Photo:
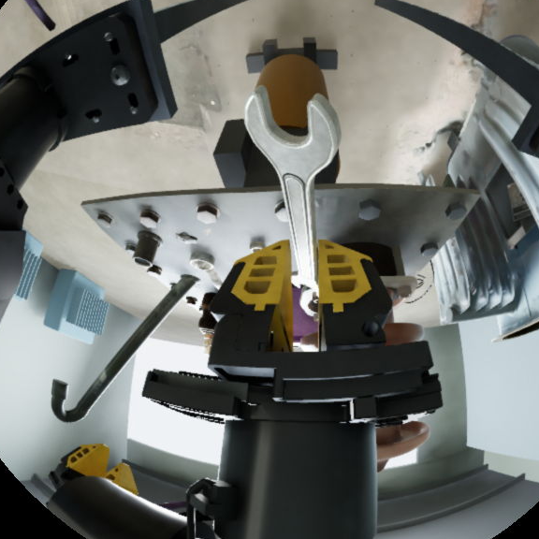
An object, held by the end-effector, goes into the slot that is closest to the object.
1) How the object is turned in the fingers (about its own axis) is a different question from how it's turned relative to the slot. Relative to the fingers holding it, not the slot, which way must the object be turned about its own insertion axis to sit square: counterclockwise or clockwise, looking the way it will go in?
Counterclockwise
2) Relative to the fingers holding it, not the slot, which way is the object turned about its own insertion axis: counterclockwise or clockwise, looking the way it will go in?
Clockwise
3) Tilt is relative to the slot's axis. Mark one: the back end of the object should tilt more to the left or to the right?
right
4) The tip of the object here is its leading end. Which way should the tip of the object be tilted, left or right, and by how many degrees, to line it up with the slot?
Left, 2 degrees
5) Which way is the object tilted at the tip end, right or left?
Right
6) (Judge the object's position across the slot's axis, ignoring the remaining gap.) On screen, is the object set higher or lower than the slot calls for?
higher
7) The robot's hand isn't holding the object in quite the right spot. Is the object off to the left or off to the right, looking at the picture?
It's off to the right.
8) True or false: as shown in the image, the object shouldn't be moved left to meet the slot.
False
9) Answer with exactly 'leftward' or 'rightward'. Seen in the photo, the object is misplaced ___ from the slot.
rightward
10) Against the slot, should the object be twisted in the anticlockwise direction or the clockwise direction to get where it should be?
anticlockwise
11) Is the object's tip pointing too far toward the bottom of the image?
No
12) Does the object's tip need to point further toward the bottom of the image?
Yes
